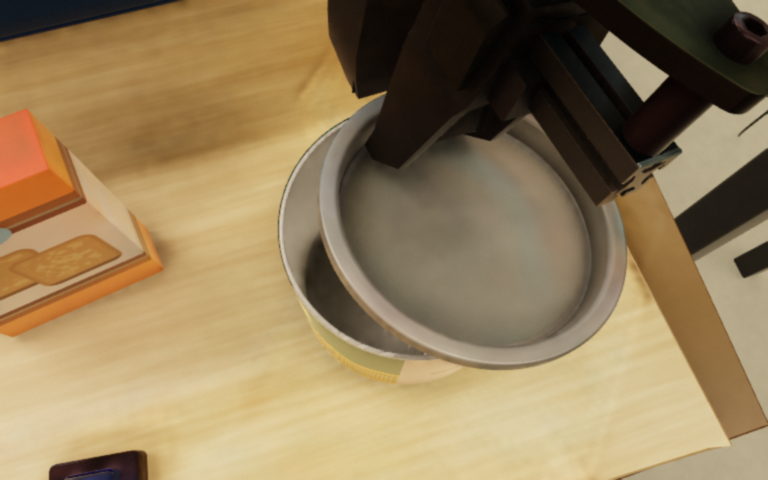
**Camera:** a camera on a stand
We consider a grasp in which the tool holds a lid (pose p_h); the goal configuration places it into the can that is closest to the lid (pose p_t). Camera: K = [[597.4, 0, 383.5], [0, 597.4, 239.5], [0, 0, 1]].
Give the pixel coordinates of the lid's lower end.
(465, 227)
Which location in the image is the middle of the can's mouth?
(415, 222)
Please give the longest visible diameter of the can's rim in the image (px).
264 px
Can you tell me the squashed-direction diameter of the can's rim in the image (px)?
244 px
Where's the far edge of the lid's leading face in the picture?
(488, 131)
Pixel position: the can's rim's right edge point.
(544, 261)
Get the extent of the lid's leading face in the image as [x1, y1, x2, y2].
[333, 120, 587, 357]
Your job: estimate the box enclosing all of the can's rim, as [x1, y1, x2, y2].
[285, 109, 546, 353]
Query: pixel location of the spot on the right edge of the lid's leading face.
(587, 277)
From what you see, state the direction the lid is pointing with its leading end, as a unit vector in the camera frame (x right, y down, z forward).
[-0.24, 0.46, 0.85]
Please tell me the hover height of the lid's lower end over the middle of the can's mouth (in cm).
0.93 cm
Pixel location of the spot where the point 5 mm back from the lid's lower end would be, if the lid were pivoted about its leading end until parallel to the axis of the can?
(469, 219)
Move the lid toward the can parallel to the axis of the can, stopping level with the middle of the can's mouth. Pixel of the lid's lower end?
(459, 241)
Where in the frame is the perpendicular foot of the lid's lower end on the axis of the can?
(418, 207)
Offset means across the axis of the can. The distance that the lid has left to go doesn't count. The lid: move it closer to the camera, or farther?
Farther
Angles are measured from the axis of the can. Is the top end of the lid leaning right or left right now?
Right
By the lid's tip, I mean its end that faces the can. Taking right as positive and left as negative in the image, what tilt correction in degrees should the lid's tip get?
9°
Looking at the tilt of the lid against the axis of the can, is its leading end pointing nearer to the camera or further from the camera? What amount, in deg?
nearer, 12°
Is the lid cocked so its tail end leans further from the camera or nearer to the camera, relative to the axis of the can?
further
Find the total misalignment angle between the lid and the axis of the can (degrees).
15°
